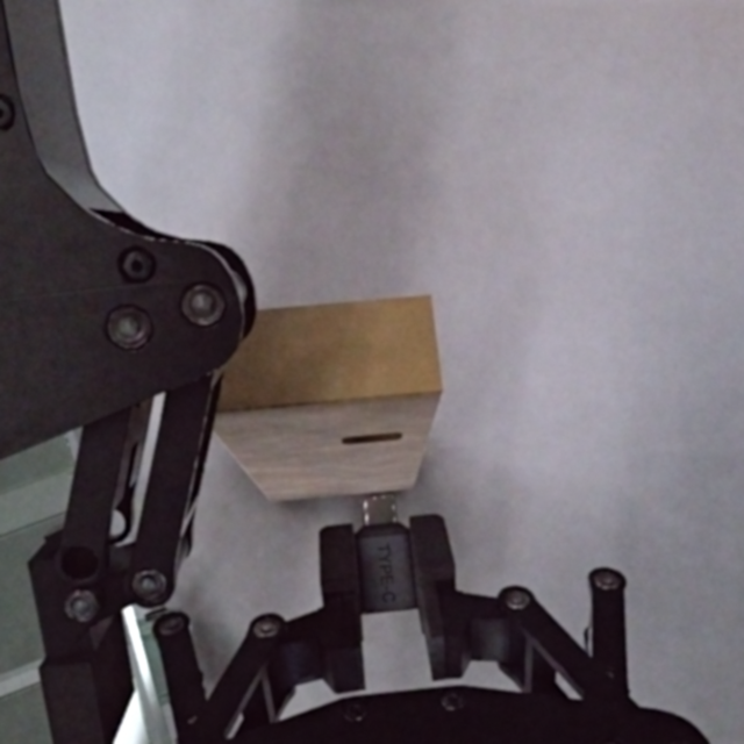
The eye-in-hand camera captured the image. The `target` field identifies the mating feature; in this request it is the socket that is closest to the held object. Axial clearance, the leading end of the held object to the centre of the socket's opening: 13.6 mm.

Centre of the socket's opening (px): (372, 438)
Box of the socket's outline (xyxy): [340, 431, 403, 445]
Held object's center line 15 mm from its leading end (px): (384, 561)
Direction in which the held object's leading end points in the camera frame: [-0.10, -0.93, 0.35]
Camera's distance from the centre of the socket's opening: 18.6 cm
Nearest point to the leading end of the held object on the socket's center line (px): (377, 495)
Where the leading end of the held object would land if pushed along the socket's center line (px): (372, 440)
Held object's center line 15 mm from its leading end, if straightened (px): (384, 562)

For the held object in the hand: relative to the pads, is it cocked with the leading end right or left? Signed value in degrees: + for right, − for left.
0

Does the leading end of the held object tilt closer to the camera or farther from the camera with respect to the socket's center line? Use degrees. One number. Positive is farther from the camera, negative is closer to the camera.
3

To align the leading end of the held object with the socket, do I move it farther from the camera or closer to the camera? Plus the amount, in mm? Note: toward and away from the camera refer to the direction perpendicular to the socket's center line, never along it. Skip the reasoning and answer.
2 mm closer

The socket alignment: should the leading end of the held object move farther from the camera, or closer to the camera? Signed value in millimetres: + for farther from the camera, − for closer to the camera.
-2
